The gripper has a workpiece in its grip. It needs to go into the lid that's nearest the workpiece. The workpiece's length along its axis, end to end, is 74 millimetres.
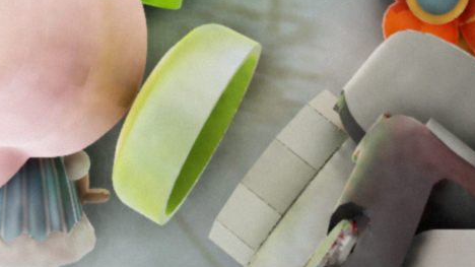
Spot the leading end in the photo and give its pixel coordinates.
[270, 164]

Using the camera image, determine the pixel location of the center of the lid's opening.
[212, 134]

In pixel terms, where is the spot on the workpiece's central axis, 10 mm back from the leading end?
[309, 196]

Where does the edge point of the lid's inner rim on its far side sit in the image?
[220, 139]

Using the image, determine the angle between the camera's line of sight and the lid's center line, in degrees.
83°

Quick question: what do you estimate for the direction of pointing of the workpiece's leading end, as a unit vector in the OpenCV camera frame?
[-0.78, -0.62, 0.08]

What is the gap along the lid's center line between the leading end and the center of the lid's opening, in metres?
0.0140 m

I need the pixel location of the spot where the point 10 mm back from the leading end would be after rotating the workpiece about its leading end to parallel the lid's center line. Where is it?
[314, 188]

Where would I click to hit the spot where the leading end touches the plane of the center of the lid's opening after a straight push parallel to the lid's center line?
[207, 130]

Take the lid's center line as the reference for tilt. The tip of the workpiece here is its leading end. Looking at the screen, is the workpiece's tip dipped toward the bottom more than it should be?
No

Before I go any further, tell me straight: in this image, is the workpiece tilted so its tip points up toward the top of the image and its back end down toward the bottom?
Yes

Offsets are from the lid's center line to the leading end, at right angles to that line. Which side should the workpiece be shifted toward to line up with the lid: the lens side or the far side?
the far side

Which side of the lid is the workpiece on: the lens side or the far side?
the lens side

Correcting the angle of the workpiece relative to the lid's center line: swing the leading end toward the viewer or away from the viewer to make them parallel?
toward

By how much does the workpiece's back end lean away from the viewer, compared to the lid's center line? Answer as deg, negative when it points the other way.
-5

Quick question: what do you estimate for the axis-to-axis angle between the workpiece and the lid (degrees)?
11°
